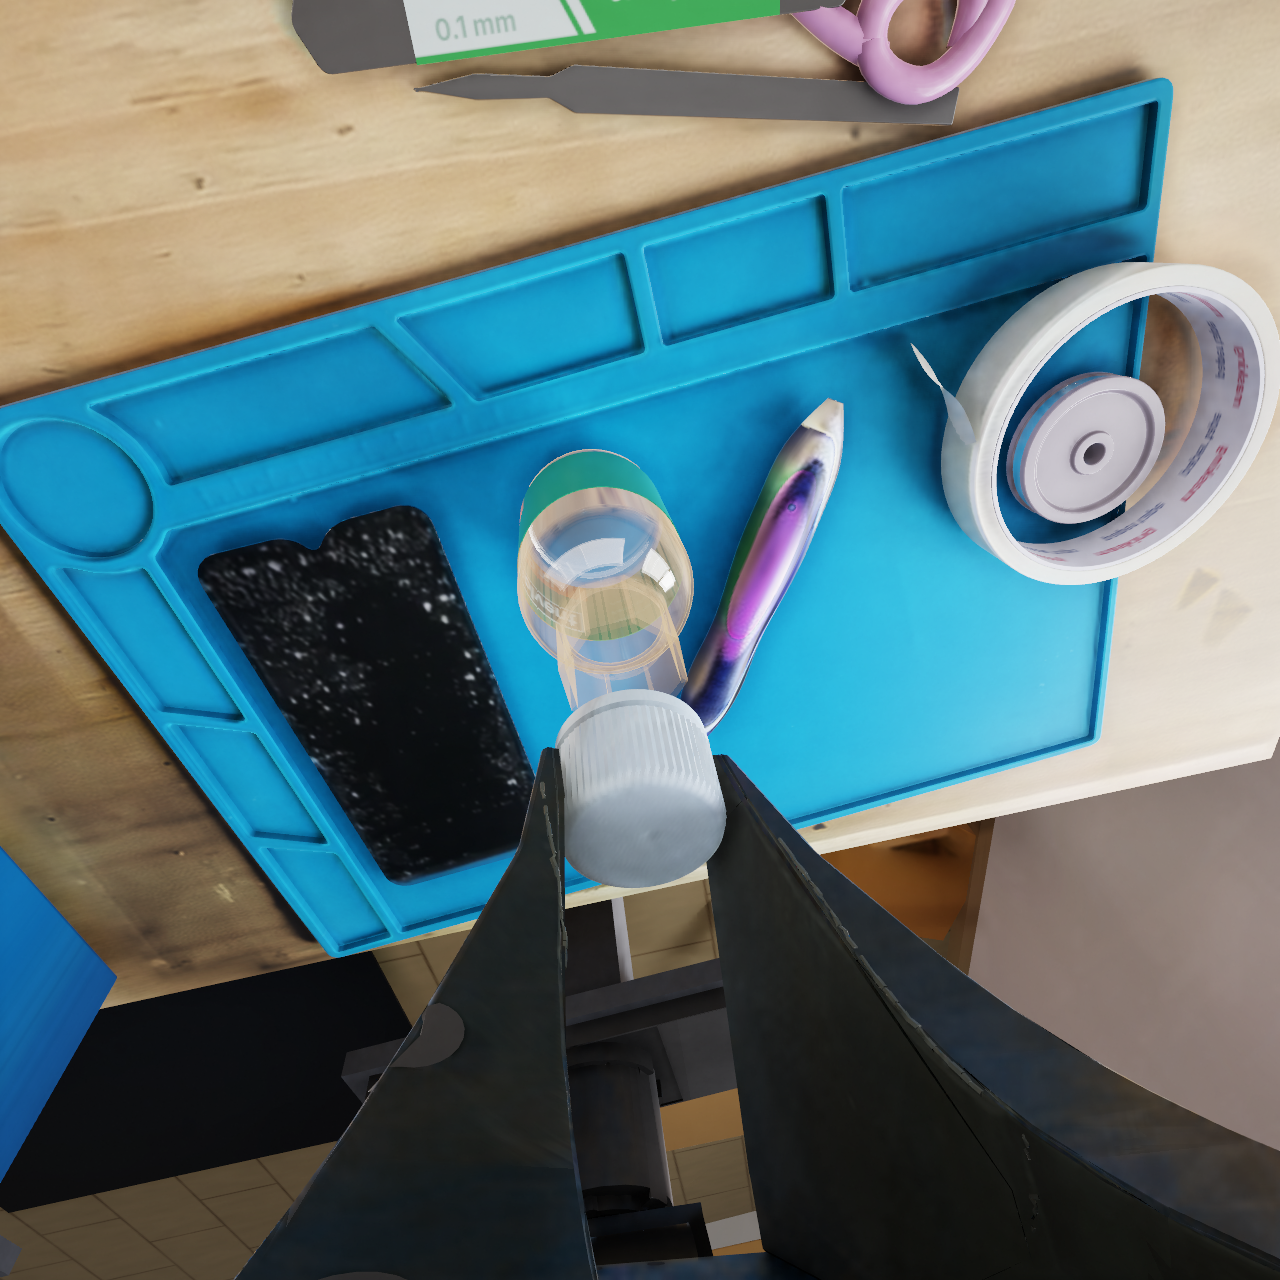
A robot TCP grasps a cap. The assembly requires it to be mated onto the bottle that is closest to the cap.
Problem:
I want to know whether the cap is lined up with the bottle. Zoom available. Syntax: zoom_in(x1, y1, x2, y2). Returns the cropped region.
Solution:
zoom_in(430, 530, 790, 890)
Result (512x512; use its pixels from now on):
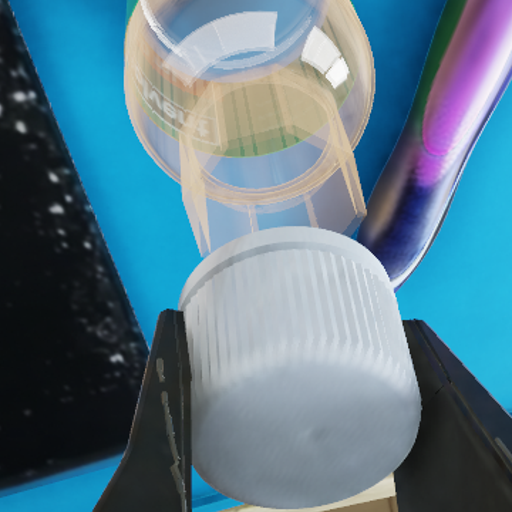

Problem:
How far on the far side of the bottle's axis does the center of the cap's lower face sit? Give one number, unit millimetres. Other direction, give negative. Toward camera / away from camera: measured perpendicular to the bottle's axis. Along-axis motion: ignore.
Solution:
16

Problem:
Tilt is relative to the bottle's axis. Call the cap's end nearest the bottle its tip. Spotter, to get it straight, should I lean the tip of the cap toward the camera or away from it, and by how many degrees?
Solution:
Away from the camera, 5°

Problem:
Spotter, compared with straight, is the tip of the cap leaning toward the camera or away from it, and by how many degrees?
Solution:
Toward the camera, 5°

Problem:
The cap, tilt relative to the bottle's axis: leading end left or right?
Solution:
Right

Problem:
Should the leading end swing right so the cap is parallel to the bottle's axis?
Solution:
No
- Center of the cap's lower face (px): [286, 311]
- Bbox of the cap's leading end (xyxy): [177, 225, 392, 386]
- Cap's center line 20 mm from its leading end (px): [301, 417]
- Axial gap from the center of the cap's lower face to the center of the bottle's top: 4 mm
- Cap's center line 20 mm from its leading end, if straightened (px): [304, 407]
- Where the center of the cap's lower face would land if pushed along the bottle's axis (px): [282, 294]
